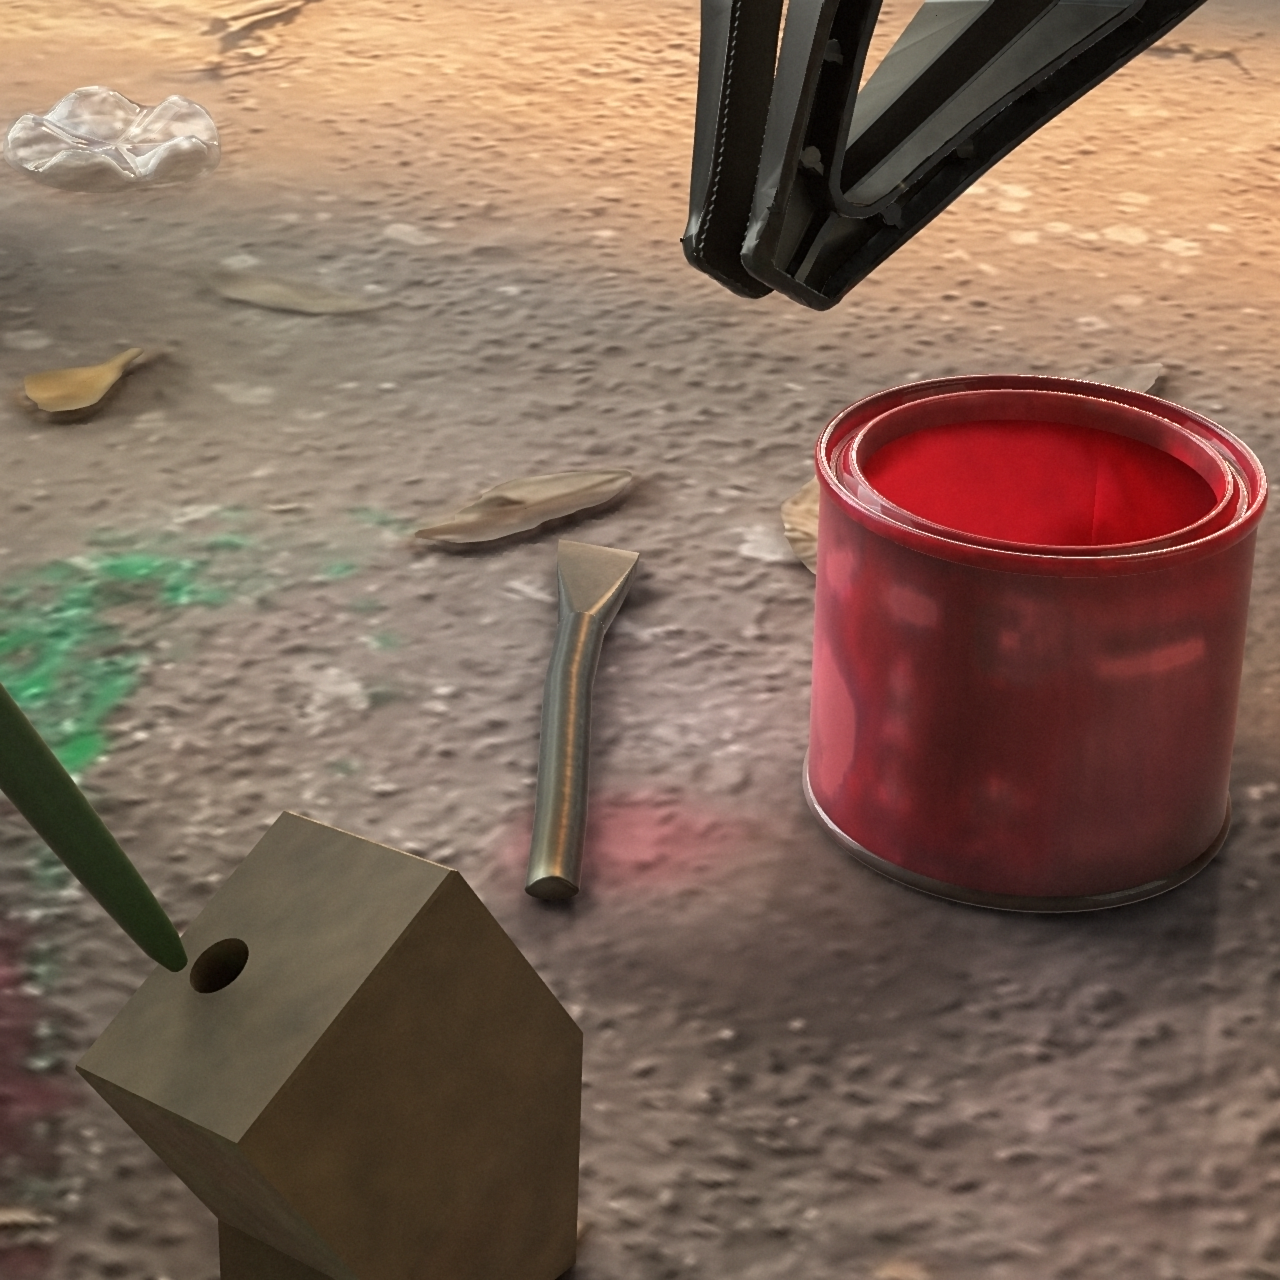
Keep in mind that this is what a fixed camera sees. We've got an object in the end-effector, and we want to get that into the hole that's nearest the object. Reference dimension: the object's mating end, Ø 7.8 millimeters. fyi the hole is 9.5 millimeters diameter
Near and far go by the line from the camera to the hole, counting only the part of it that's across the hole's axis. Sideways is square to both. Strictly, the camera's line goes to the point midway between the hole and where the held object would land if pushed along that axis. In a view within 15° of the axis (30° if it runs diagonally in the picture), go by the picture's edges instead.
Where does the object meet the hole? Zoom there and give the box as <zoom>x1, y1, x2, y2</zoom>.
<zoom>100, 910, 320, 1130</zoom>
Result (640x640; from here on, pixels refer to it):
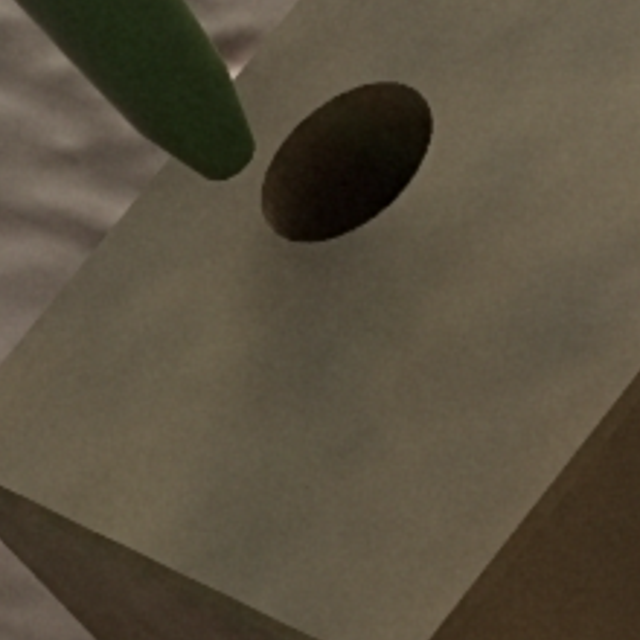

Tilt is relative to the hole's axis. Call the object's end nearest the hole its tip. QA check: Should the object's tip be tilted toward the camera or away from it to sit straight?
The tip should be tilted 6° toward the camera.

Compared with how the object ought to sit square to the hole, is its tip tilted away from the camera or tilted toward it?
Away from the camera

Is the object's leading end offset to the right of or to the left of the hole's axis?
left

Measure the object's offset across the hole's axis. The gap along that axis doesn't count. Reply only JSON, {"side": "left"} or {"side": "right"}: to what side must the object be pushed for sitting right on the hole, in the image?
{"side": "right"}

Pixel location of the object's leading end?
(227, 155)

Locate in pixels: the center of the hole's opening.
(346, 161)

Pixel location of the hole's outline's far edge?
(306, 116)

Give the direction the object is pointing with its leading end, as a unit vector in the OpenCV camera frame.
[0.35, 0.65, 0.67]

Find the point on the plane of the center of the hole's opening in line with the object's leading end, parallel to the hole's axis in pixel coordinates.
(268, 202)
